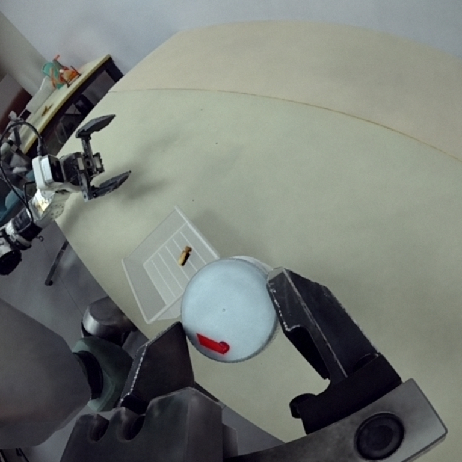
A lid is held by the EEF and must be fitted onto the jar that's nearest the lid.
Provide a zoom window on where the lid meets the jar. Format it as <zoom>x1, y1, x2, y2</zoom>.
<zoom>170, 200, 340, 370</zoom>
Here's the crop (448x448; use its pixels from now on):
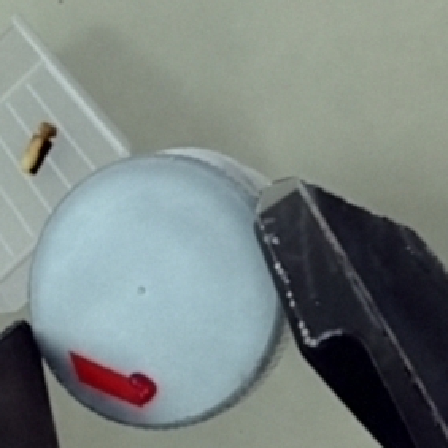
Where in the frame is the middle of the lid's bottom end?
[163, 291]
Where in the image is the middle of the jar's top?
[175, 246]
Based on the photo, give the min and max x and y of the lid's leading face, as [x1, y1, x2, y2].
[49, 159, 297, 424]
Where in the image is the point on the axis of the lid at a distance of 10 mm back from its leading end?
[140, 290]
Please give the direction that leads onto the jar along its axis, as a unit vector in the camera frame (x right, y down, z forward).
[0.32, 0.37, 0.87]
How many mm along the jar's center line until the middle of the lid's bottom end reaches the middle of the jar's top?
17.0 mm
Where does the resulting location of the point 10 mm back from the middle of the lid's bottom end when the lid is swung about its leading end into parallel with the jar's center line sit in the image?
[145, 288]
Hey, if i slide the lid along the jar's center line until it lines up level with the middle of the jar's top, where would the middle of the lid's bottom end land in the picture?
[188, 295]
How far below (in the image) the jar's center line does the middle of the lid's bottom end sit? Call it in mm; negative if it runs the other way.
9.6
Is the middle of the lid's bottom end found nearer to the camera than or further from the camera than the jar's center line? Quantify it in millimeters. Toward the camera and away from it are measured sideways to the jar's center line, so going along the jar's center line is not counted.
Nearer, 6.0 mm
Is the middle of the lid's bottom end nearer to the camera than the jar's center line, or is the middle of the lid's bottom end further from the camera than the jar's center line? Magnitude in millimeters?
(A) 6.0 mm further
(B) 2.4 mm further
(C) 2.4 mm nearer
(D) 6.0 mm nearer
D
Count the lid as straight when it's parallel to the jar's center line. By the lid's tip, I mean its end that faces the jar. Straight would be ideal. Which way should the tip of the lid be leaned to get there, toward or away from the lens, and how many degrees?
Away from the lens, 5°
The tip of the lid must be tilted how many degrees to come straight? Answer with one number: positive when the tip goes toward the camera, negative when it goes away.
-5°
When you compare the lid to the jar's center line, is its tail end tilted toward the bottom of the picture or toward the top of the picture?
Down
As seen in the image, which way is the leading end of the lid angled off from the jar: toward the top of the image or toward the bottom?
top
